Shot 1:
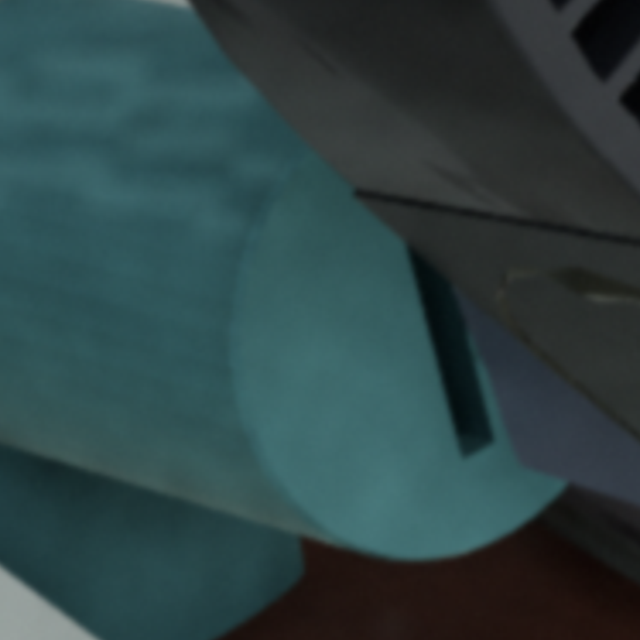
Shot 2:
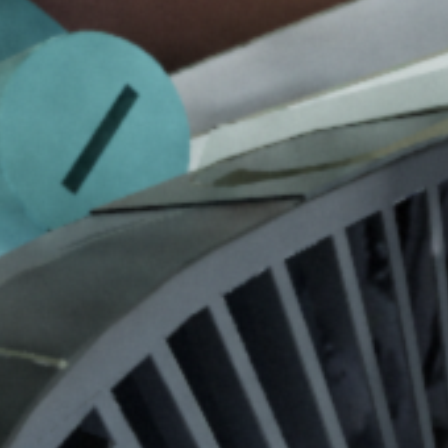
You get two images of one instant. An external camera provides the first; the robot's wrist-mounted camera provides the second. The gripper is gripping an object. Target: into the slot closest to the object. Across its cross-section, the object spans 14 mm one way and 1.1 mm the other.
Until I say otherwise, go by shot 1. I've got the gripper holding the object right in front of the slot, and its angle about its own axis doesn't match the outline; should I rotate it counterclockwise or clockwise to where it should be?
Rotate it 8° clockwise.
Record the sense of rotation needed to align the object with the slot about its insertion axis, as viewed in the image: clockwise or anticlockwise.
clockwise
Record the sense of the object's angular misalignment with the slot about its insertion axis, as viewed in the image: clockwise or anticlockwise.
anticlockwise
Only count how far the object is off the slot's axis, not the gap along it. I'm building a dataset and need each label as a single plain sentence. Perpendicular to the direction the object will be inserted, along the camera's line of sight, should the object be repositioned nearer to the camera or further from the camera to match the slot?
It should be repositioned further from the camera.
